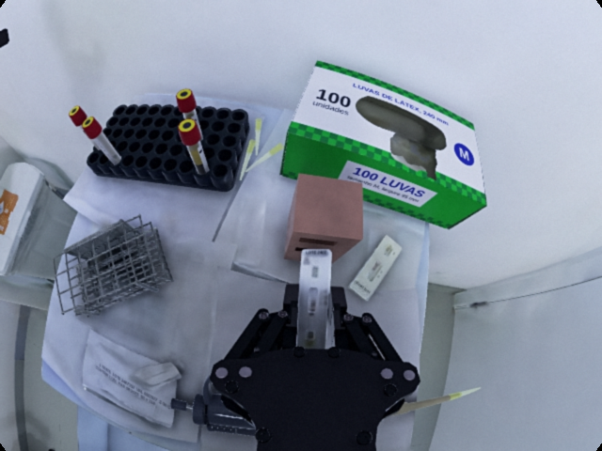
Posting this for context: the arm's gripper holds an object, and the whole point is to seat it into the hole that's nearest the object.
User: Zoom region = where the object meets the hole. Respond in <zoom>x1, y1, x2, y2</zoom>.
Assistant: <zoom>270, 200, 430, 360</zoom>
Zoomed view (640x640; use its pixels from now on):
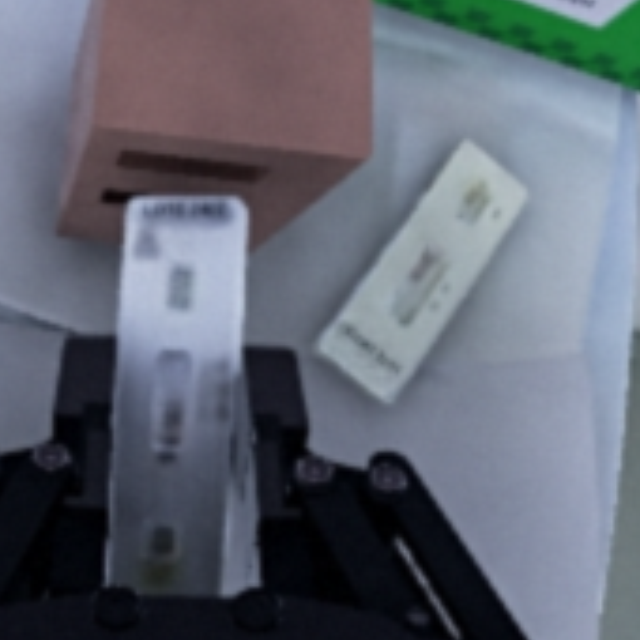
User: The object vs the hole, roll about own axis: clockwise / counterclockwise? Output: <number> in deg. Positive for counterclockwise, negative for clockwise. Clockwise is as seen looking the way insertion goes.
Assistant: 22
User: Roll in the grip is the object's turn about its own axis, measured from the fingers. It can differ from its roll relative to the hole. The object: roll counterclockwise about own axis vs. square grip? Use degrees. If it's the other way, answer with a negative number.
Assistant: 15
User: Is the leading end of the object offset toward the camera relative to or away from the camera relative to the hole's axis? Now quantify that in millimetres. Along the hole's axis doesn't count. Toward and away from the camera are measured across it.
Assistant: 0.0 mm
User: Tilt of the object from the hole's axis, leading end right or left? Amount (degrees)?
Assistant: 0 degrees
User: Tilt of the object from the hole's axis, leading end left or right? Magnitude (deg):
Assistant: 0 degrees
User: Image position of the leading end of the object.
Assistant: (187, 199)
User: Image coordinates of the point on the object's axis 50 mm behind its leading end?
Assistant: (167, 499)
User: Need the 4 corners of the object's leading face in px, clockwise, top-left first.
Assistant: (127, 195), (244, 195), (248, 203), (133, 203)
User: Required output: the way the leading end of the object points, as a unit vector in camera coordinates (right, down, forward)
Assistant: [0.08, -0.92, 0.38]
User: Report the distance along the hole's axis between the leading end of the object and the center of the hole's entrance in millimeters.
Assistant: 5.8 mm
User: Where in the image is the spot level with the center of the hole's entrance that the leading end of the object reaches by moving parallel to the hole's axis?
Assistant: (189, 166)
